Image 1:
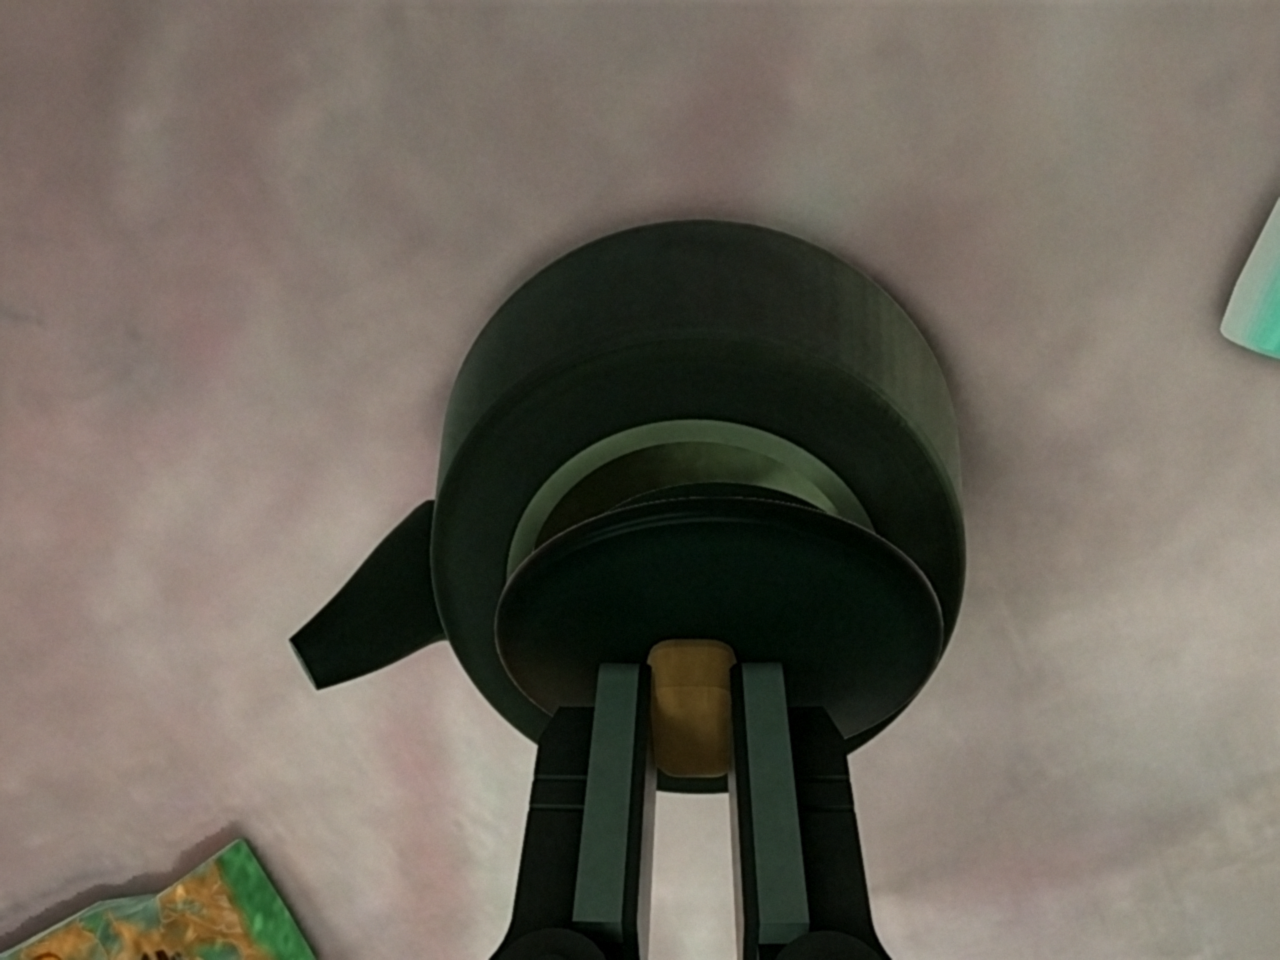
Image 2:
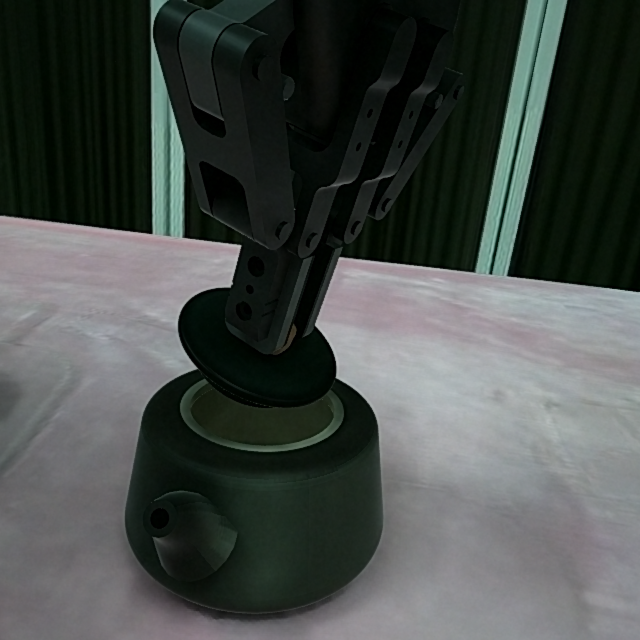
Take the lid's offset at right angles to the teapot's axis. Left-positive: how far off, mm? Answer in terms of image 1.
-3.2 mm

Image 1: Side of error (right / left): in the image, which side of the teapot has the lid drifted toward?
Right

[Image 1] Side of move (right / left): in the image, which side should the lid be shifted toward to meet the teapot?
Left

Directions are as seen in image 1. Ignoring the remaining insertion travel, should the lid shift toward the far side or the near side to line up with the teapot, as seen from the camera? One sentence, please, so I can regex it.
It should shift toward the far side.

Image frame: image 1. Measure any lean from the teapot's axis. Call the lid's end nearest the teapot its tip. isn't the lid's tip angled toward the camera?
yes

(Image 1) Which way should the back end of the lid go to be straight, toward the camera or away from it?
Toward the camera, by 24°.

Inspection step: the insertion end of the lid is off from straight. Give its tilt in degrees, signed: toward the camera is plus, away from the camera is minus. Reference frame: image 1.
24°
